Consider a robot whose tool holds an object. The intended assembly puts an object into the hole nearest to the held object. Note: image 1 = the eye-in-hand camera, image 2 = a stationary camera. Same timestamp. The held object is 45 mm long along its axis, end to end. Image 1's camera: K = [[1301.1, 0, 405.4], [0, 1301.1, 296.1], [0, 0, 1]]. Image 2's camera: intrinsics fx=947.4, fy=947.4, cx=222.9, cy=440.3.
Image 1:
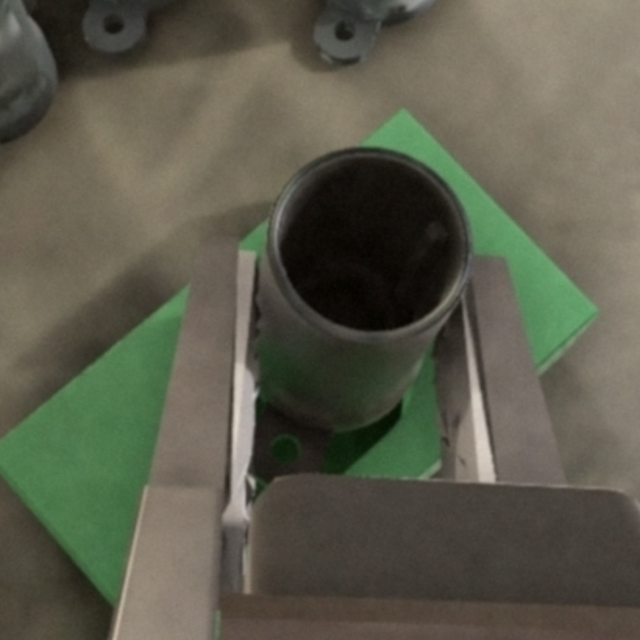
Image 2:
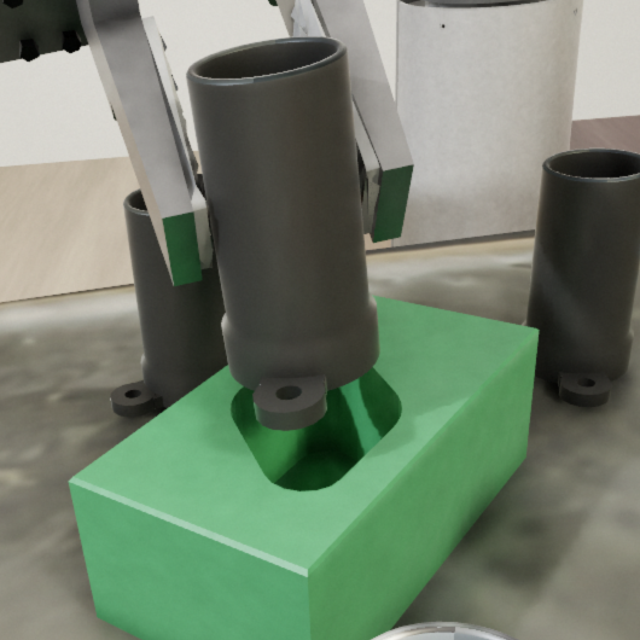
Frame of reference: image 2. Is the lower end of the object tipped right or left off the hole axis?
Right
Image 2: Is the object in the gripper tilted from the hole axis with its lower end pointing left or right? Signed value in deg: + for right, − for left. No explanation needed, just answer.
+4
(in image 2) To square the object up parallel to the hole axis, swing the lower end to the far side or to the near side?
Near side
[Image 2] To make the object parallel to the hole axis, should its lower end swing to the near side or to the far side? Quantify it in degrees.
2 degrees to the near side
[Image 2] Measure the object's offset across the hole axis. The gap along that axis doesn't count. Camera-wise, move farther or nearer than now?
Farther
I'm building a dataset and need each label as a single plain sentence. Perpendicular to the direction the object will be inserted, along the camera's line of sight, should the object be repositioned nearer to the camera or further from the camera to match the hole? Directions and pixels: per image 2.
It should be repositioned further from the camera.
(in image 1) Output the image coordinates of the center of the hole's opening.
(318, 361)
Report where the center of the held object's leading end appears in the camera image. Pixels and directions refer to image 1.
(330, 345)
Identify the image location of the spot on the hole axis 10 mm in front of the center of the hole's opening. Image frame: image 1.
(319, 346)
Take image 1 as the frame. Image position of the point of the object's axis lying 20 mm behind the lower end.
(346, 305)
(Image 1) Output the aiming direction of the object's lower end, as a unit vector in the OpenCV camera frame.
[-0.15, 0.27, 0.95]
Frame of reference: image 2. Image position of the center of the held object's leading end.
(303, 355)
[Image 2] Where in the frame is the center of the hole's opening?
(315, 405)
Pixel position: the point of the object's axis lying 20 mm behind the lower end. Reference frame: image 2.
(288, 235)
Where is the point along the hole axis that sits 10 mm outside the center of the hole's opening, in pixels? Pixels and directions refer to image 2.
(312, 351)
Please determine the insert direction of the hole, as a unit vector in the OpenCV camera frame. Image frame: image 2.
[0.09, 0.84, 0.54]
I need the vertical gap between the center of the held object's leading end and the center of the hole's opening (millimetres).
9.7
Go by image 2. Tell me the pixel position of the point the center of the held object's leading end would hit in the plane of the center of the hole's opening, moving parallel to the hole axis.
(306, 408)
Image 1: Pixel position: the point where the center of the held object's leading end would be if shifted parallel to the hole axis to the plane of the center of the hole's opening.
(329, 360)
